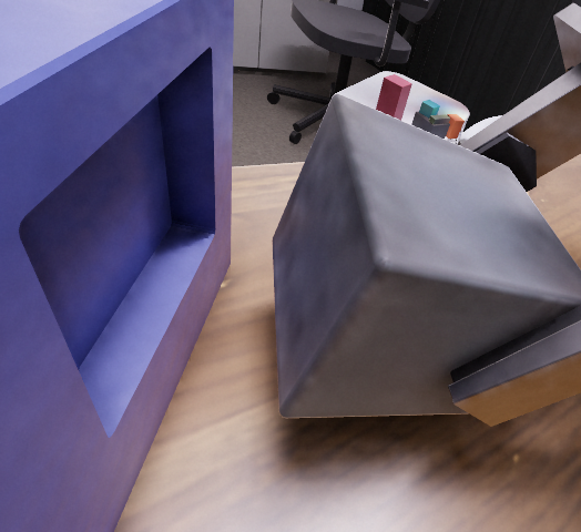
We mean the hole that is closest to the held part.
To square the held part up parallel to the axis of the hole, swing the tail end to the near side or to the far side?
Near side
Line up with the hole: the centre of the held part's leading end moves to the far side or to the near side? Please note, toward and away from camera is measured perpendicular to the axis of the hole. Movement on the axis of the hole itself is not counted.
Near side
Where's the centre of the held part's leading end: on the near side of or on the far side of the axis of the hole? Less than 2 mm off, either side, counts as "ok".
Far side
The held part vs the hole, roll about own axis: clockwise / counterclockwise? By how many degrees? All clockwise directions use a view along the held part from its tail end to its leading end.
Clockwise, 2 degrees
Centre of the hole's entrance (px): [163, 231]
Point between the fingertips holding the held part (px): [435, 296]
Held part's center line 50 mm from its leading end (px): [481, 282]
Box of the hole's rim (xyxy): [14, 44, 215, 440]
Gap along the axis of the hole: 25 mm
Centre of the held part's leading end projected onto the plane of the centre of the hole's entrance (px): [181, 220]
